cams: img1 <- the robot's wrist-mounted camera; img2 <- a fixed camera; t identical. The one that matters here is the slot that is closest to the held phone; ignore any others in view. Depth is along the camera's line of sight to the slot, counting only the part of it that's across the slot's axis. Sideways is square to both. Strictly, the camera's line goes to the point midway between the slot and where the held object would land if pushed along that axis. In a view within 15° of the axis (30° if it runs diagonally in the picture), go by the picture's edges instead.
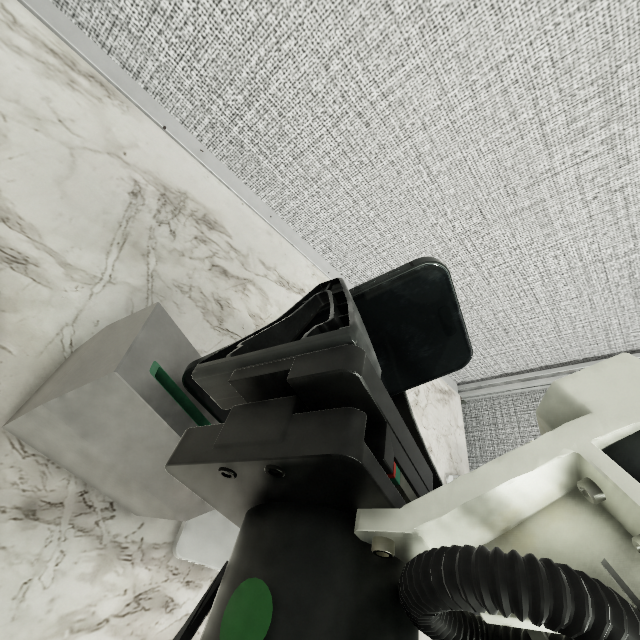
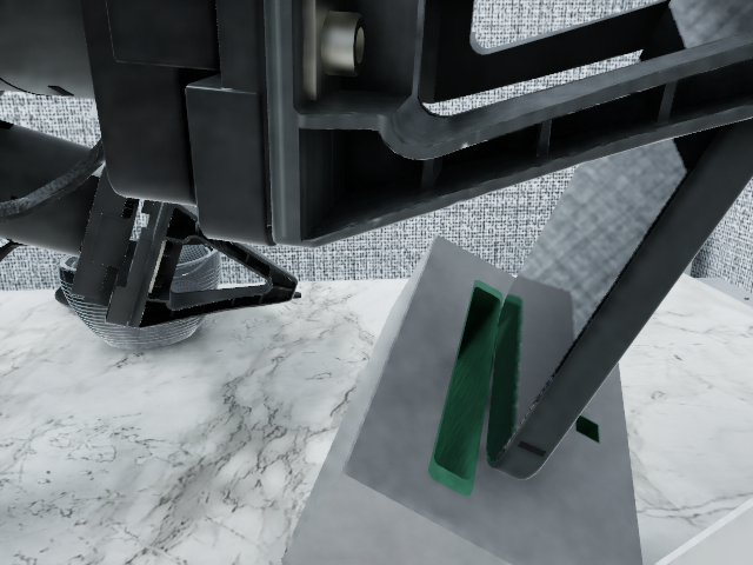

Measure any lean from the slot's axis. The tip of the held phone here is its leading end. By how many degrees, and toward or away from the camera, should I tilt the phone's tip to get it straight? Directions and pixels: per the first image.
7 degrees, toward the camera.

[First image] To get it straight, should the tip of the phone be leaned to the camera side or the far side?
Lean it 7° to the camera side.

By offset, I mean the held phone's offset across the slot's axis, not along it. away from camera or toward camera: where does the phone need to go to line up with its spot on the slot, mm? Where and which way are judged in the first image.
toward camera, 10 mm

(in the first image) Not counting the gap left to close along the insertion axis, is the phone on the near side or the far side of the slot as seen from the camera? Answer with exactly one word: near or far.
far
